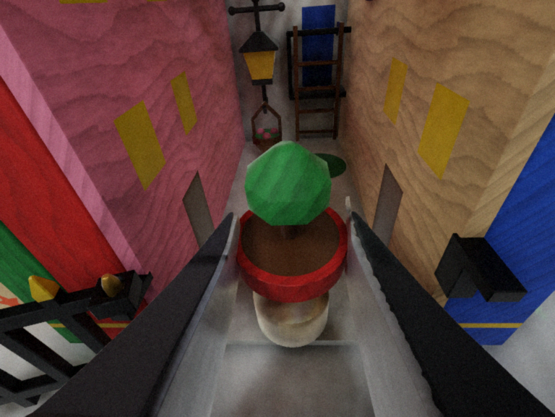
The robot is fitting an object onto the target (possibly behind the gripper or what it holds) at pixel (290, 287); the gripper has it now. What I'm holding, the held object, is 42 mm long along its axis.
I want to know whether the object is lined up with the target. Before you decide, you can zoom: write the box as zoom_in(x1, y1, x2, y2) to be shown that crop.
zoom_in(150, 87, 480, 417)
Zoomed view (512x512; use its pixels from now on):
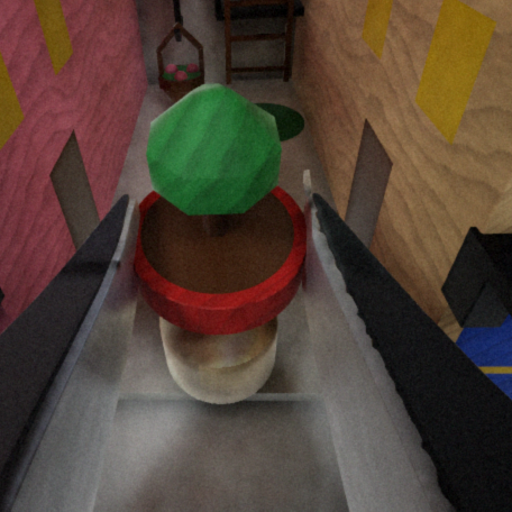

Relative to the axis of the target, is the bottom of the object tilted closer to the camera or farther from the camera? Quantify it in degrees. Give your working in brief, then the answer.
If it were straight, the object would be seen about 43° from end-on
It's seen about 37° from end-on
Its tail end leans 43 - 37 = 6° closer to the camera, so its bottom points farther from the camera
Final answer: Farther, 6 deg

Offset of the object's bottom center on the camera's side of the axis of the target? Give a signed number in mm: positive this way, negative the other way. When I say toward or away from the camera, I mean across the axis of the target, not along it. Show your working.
Bottom at (217, 256), target at (217, 311)
Gap along the axis ≈ 18.5 mm
Pushed straight on, it lands at (220, 306)
Its miss has a component of 5.7 px farther from the camera
Scale that way ≈ 3.35 px/mm
Offset = 5.7 / 3.35 = 1.7 mm
Final answer: -1.7

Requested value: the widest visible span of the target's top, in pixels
117 px

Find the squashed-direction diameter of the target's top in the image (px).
100 px

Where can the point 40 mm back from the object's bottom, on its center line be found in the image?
(211, 104)

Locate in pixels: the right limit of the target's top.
(277, 309)

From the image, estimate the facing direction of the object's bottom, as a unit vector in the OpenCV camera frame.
[0.06, 0.72, 0.69]
